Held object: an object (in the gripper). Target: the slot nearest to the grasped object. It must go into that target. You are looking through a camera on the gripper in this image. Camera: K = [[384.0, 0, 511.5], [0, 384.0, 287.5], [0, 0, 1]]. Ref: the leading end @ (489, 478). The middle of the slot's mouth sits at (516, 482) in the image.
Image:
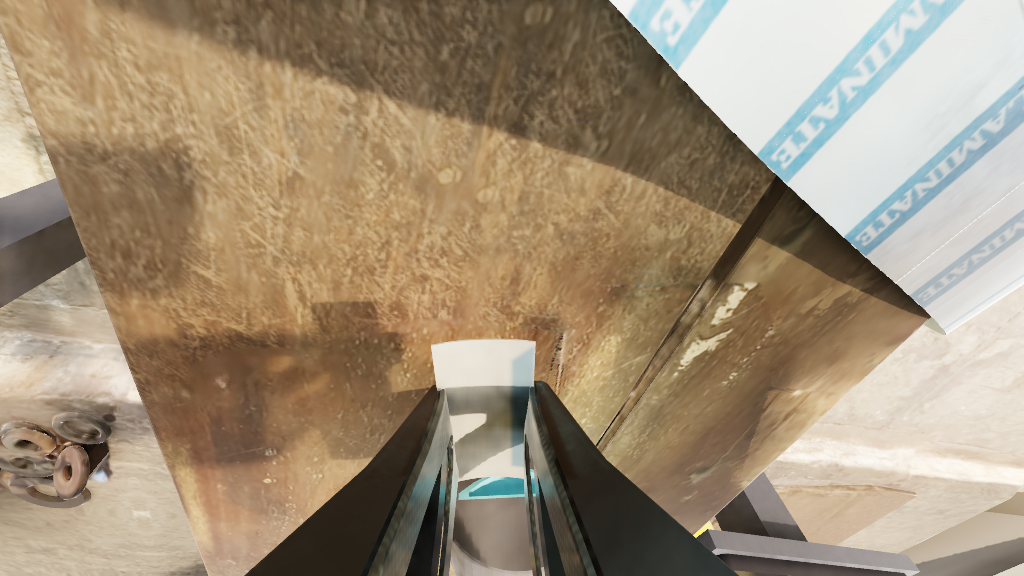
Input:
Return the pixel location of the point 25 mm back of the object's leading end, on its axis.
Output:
(487, 419)
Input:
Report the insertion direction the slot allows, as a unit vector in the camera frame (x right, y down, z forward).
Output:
[-0.02, 0.82, 0.57]
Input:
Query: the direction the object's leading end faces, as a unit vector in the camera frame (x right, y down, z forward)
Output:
[0.00, 0.86, 0.52]
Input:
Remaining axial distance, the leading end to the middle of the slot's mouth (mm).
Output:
3.2 mm
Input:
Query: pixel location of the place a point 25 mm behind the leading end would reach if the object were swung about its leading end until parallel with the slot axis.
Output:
(488, 424)
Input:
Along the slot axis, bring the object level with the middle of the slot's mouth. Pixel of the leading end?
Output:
(490, 484)
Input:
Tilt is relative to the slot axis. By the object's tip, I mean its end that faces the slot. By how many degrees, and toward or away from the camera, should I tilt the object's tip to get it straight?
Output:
3 degrees, away from the camera.
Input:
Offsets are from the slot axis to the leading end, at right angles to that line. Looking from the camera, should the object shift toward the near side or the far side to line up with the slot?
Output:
Far side
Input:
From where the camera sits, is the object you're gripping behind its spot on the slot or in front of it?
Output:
In front
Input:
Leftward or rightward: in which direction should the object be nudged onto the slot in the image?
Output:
Rightward
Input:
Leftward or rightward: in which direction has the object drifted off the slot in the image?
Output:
Leftward
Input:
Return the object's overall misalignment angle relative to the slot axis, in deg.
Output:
3
